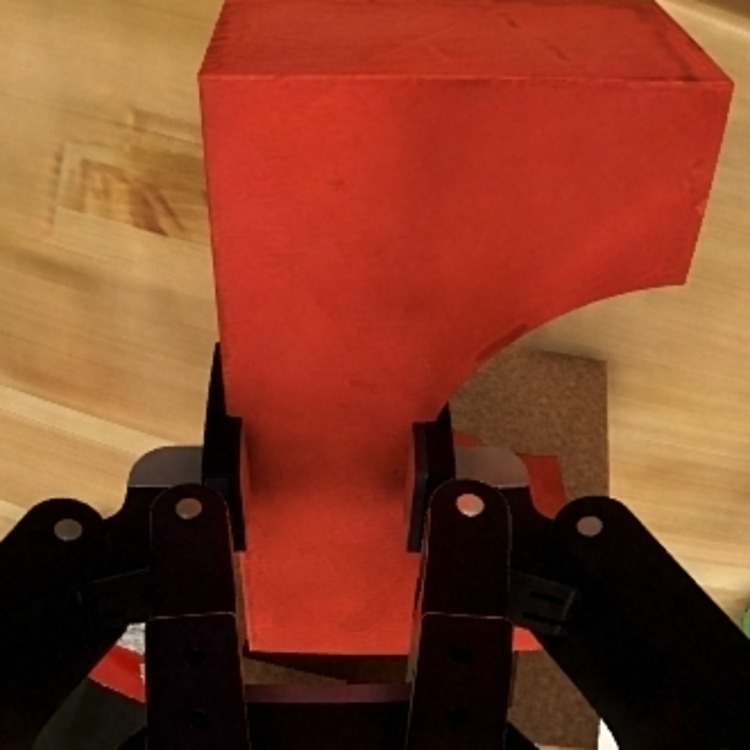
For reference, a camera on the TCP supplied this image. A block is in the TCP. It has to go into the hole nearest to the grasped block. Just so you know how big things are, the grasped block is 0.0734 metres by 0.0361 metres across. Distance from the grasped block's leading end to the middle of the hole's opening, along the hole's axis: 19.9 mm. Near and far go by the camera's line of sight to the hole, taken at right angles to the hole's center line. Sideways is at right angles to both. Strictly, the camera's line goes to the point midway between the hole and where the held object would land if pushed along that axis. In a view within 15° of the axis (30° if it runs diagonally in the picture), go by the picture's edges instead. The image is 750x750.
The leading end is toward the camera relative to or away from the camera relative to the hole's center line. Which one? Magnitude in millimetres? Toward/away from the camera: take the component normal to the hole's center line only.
0.3 mm away
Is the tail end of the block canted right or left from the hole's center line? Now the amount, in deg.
8 deg left
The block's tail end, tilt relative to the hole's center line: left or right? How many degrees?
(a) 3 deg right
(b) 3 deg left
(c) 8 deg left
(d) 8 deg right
c
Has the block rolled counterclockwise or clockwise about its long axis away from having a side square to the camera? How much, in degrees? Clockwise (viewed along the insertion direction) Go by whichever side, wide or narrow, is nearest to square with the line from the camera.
9 deg counterclockwise
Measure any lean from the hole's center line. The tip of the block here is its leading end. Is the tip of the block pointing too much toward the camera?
Yes
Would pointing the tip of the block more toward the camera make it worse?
Yes
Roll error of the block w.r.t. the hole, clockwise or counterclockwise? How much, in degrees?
10 deg counterclockwise
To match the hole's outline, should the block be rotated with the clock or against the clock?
with
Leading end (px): (399, 594)
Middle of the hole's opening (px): (386, 623)
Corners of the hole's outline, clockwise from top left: (268, 535), (525, 585), (511, 708), (232, 654)
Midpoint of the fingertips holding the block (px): (327, 372)
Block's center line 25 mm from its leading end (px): (408, 539)
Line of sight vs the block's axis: 32 deg
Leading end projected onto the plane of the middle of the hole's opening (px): (386, 622)
